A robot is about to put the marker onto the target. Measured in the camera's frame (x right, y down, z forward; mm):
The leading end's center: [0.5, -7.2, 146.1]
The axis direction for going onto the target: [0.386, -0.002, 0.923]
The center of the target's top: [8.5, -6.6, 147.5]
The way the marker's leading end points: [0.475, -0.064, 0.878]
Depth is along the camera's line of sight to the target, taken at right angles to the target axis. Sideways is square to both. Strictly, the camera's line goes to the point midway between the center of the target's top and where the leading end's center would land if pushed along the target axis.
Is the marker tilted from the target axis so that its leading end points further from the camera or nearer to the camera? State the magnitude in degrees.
Nearer, 5°

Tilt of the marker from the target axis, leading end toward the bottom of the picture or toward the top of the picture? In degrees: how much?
Up, 4°

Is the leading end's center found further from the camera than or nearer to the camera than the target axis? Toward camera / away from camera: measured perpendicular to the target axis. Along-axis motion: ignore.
Further
